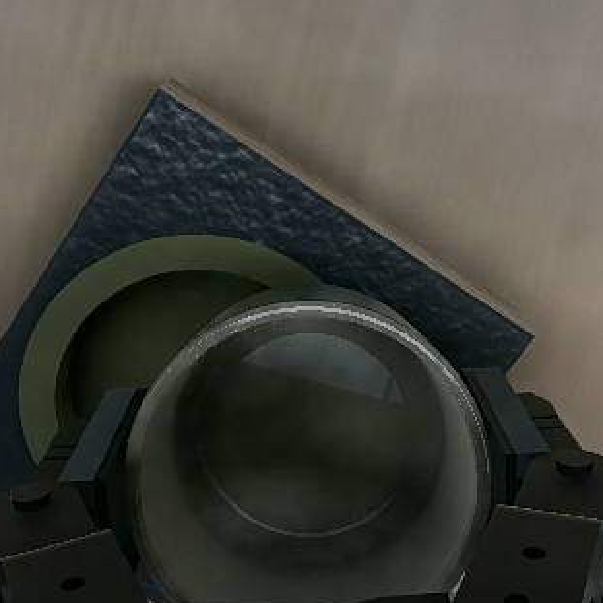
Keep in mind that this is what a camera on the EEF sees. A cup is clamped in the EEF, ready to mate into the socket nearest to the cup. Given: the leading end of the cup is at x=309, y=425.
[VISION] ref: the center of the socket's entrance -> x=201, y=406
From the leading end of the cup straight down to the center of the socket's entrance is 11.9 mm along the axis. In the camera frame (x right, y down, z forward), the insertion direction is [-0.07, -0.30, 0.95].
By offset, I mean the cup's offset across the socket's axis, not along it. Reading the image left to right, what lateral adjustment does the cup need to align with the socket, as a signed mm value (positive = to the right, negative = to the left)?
-21.5 mm
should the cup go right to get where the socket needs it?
no
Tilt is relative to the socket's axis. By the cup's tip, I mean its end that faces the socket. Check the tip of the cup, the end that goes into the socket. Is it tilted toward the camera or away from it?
Away from it
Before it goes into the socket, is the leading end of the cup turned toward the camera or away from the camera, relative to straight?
away
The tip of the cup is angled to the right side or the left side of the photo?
It is angled to the right side.
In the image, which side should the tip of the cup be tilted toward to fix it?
Left
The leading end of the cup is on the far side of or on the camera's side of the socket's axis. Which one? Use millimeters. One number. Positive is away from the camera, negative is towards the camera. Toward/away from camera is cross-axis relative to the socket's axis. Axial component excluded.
-3.1
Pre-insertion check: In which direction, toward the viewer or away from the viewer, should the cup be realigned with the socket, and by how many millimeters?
Away from the viewer, 3.1 mm
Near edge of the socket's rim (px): x=210, y=269
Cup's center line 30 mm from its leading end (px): x=309, y=468
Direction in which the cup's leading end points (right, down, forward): [-0.06, -0.09, 0.99]
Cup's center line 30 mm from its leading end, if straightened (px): x=313, y=505
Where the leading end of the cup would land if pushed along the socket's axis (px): x=308, y=400
